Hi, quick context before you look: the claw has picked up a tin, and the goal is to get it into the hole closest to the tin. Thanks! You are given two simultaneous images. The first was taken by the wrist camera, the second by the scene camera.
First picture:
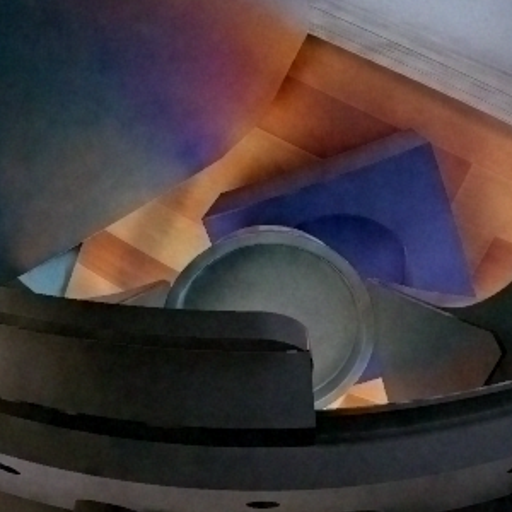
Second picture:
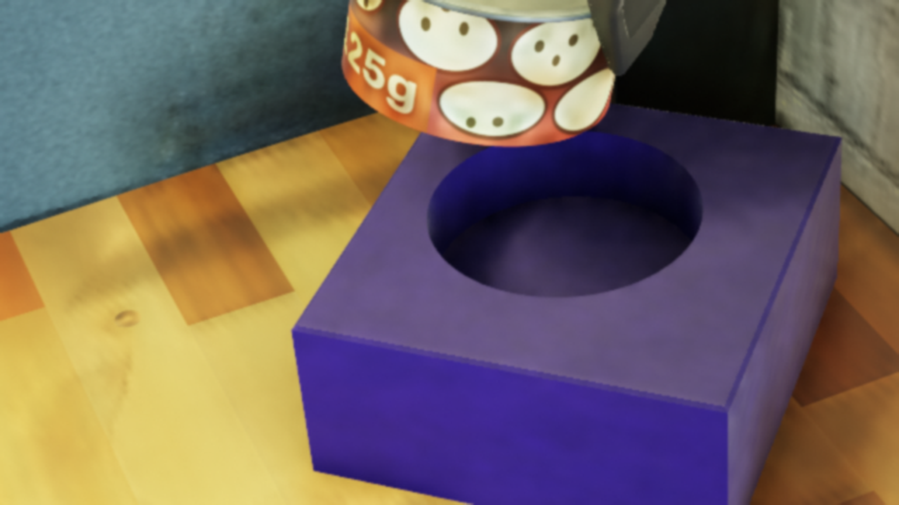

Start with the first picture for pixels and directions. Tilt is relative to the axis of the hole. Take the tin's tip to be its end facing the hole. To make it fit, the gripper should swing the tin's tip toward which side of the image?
Right
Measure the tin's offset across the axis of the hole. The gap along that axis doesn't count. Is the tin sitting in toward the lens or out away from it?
in
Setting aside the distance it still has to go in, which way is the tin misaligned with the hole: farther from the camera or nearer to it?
Nearer
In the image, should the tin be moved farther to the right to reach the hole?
Yes
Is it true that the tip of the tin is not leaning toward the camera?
Yes
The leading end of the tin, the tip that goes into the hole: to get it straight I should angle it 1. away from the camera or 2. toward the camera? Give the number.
2
